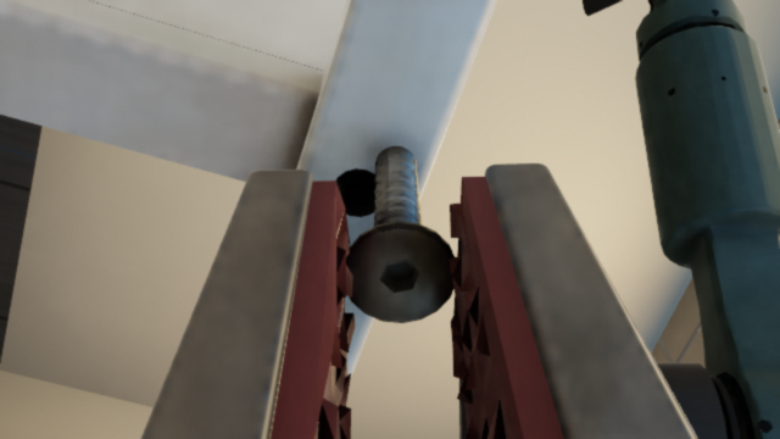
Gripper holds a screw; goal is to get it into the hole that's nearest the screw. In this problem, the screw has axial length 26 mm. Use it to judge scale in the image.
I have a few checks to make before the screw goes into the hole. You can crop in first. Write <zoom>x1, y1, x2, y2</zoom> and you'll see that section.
<zoom>200, 0, 530, 330</zoom>
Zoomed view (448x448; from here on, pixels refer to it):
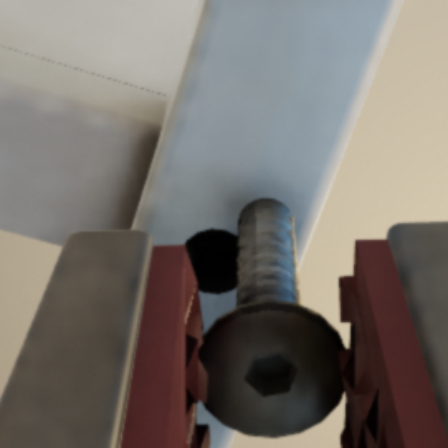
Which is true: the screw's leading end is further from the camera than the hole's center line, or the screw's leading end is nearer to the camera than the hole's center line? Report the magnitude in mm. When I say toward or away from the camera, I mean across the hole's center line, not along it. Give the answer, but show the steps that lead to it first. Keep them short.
Leading end at (265, 221), hole at (214, 261)
Gap along the axis ≈ 1.7 mm
Pushed straight in, it lands at (265, 213)
Its miss has a component of 48.3 px nearer to the camera
Scale that way ≈ 10.36 px/mm
Offset = 48.3 / 10.36 = 4.7 mm
Answer: nearer, 4.7 mm
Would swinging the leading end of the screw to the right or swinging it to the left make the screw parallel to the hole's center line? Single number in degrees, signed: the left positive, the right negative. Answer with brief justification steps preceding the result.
Leading end at (265, 221)
20 mm back along its center line: (269, 332)
If it were straight, that would be at (271, 334)
The difference has a component of 2.1 px to the left
At about 14.23 px/mm, that's 2.1 / 14.23 = 0.1 mm
Its rear end leans asin(0.1 / 20) = 0° that way
Answer: 0
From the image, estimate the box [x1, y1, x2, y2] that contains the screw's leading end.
[238, 195, 293, 246]
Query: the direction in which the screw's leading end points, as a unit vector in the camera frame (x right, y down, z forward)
[-0.01, -0.45, 0.89]
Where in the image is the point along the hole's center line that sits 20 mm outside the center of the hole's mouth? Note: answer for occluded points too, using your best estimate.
(209, 379)
